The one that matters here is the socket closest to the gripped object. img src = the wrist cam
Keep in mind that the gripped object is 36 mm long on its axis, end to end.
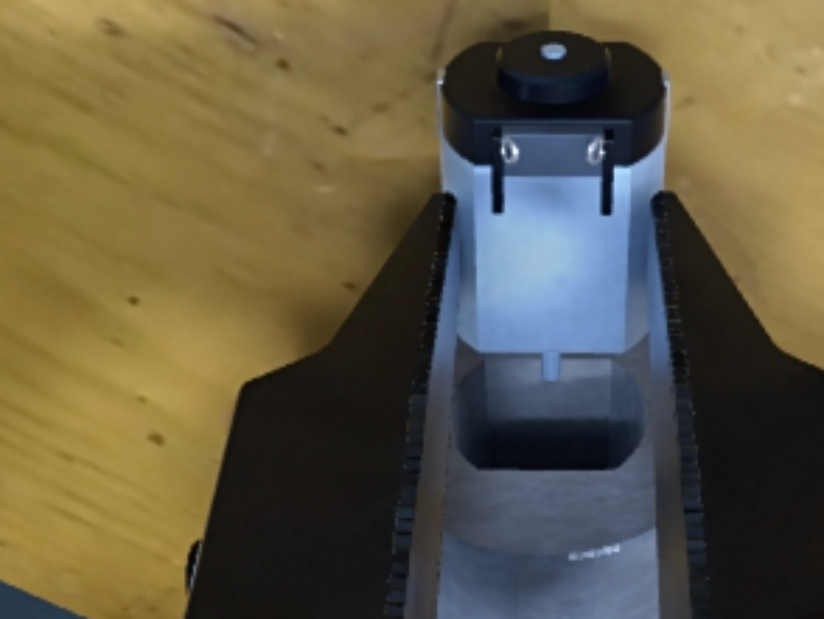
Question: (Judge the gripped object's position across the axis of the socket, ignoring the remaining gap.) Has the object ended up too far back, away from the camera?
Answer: No
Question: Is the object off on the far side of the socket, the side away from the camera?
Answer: No
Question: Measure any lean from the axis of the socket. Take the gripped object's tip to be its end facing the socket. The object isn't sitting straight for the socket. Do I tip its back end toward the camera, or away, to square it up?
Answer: Toward
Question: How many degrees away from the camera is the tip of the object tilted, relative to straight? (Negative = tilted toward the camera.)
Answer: -7°
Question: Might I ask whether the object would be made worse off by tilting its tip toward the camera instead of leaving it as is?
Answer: Yes
